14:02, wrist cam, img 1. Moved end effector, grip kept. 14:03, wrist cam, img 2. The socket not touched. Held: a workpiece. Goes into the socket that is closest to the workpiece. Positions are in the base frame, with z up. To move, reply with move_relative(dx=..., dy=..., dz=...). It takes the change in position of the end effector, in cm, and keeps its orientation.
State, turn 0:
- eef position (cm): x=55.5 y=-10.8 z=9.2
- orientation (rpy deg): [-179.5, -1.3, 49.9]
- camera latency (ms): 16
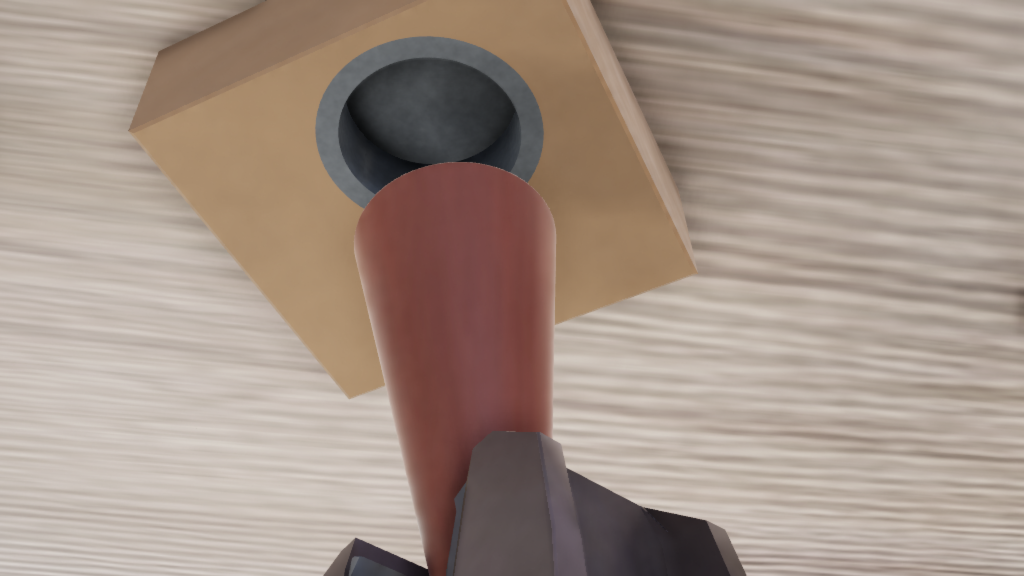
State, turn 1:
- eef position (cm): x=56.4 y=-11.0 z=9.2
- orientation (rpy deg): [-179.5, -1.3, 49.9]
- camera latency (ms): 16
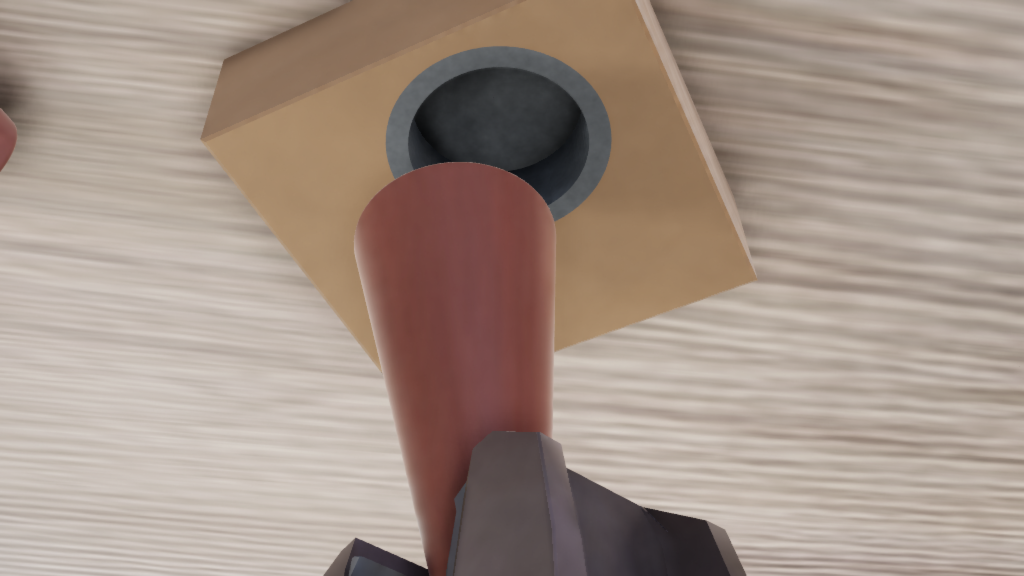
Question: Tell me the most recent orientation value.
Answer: [-179.5, -1.3, 49.9]

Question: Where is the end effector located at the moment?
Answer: x=56.4 y=-11.0 z=9.2

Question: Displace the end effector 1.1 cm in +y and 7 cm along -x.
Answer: move_relative(dx=-7.0, dy=1.1, dz=0.0)

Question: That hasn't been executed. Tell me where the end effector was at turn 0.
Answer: x=55.5 y=-10.8 z=9.2
